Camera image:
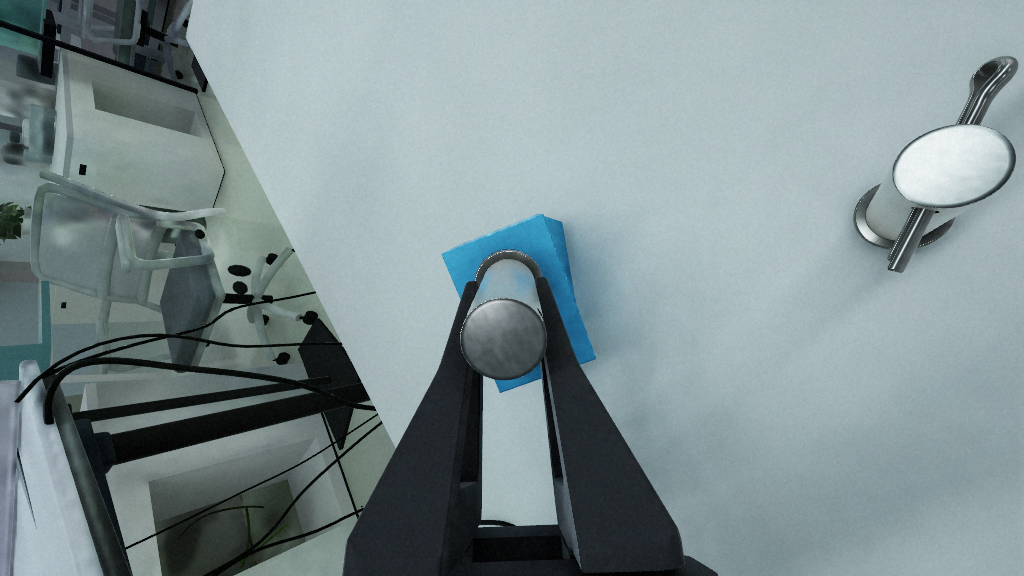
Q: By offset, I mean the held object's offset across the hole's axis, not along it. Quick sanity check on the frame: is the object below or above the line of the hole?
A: Above
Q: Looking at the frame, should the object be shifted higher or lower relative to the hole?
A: Lower
